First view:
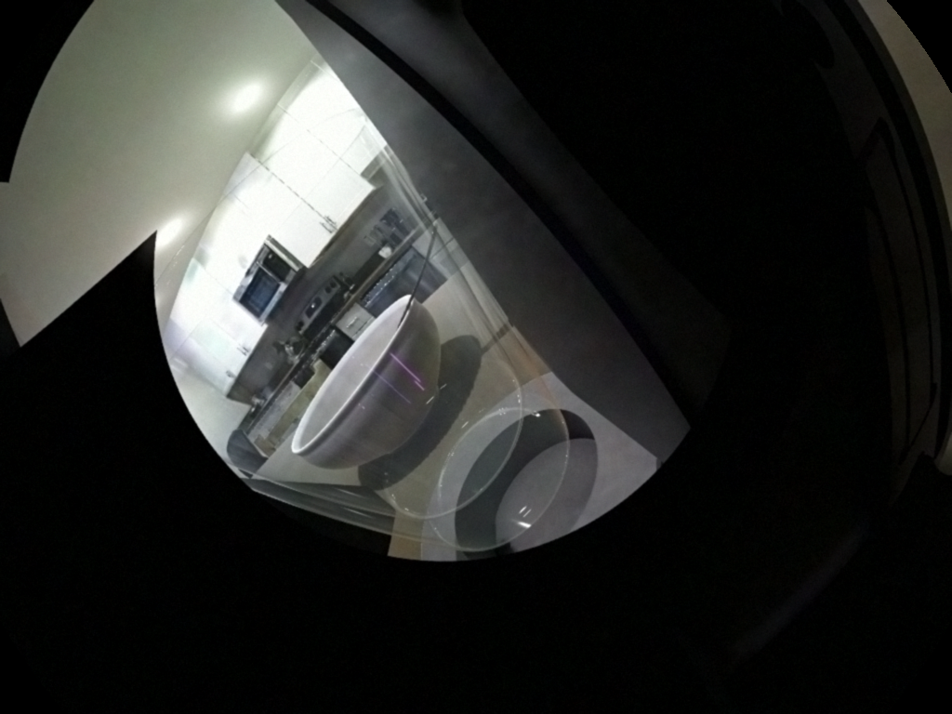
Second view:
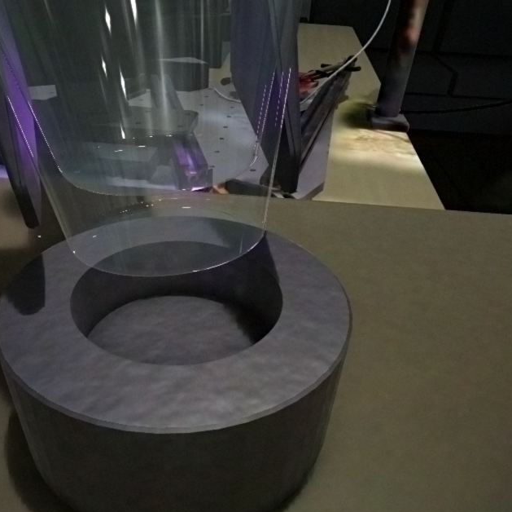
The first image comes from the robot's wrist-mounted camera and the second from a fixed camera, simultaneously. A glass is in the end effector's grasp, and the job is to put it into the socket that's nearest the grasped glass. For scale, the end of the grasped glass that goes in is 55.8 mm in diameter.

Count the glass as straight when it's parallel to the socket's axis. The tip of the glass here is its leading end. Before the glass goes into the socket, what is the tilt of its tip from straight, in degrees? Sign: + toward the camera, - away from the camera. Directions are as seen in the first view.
-8°
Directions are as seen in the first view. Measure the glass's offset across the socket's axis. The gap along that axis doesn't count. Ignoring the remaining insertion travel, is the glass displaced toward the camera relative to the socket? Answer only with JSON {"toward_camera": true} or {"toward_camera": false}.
{"toward_camera": true}
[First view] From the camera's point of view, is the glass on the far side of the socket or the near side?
The near side
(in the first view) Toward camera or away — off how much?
5 mm toward the camera.
